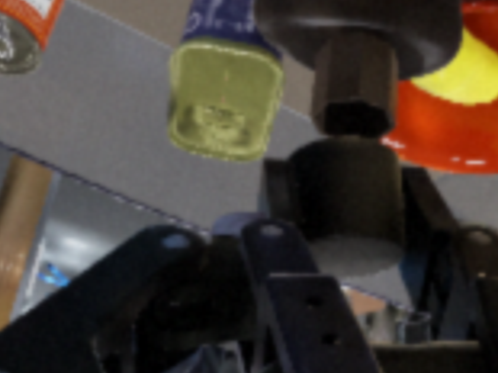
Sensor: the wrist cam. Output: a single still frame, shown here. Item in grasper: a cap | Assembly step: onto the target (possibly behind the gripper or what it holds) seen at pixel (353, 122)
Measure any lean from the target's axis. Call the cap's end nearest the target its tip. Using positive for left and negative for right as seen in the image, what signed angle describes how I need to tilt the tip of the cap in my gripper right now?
-7°

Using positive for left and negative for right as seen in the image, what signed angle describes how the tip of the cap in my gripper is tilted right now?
7°

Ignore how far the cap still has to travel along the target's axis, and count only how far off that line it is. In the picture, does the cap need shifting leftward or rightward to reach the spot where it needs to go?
It needs shifting rightward.

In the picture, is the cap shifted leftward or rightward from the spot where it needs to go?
It's shifted leftward.

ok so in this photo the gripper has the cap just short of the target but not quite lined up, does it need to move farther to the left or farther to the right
farther to the right

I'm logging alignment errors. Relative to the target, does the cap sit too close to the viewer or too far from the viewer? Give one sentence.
It sits too close to the viewer.

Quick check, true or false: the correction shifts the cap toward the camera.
False
